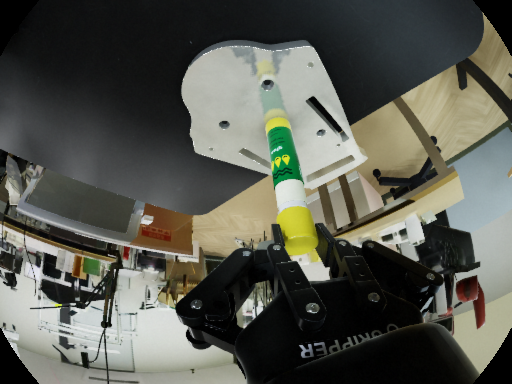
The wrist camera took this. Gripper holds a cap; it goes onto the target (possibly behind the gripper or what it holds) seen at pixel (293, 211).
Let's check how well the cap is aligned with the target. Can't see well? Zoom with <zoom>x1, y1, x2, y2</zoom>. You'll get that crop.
<zoom>250, 170, 350, 270</zoom>
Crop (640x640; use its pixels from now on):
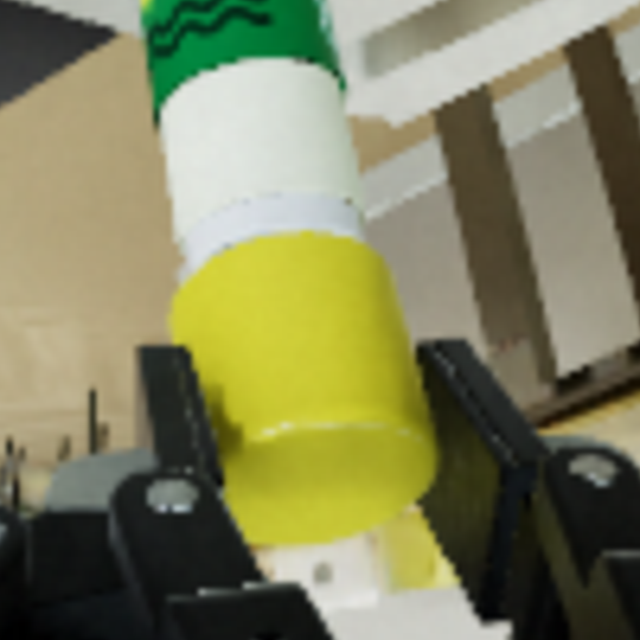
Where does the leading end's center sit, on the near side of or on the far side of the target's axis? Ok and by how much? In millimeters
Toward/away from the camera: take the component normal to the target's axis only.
Hard to tell from this view: somewhere between 7 mm to the near side and 3 mm to the far side. I'd look again from closer, or from another side.
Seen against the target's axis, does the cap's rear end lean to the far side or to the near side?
Near side
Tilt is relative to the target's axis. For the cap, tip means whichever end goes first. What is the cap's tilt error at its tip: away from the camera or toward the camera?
The tip is off by 18° away from the camera.
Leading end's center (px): [282, 307]
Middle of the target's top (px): [278, 266]
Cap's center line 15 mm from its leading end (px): [301, 397]
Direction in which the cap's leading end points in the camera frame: [-0.04, -0.68, 0.73]
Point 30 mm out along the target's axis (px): [308, 474]
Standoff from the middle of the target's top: 7 mm
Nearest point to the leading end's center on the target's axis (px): [285, 313]
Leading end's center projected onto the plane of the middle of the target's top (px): [275, 260]
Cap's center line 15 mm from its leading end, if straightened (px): [298, 412]
